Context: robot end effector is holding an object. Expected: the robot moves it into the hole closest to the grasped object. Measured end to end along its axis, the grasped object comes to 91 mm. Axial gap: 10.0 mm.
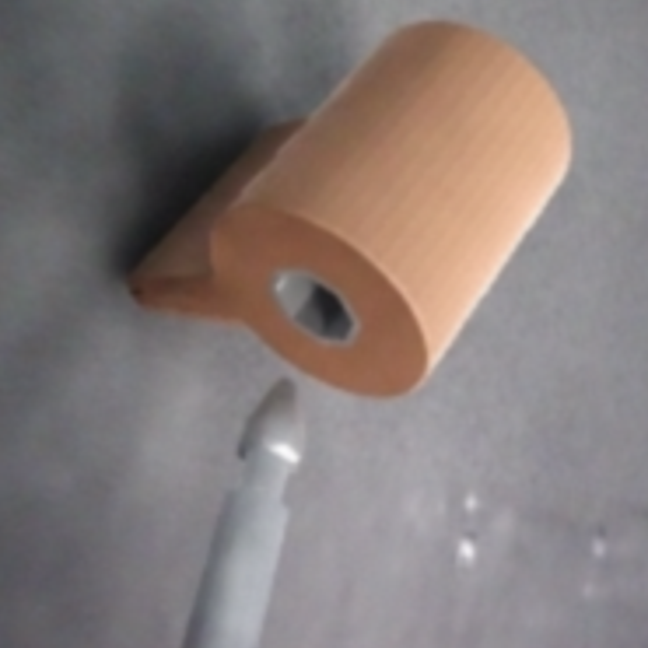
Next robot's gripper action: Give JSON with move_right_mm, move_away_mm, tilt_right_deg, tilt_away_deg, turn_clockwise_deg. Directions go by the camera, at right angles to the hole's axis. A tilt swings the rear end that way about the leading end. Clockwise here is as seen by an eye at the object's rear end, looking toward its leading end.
{"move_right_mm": -3.1, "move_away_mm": -0.9, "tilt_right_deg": -18, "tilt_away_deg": 15, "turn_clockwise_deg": 0}

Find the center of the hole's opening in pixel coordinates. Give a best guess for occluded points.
(313, 307)

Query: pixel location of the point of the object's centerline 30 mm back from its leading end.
(227, 613)

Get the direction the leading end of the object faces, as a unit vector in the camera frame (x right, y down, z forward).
[0.22, -0.70, 0.68]

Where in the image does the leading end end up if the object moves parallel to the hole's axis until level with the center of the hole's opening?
(331, 326)
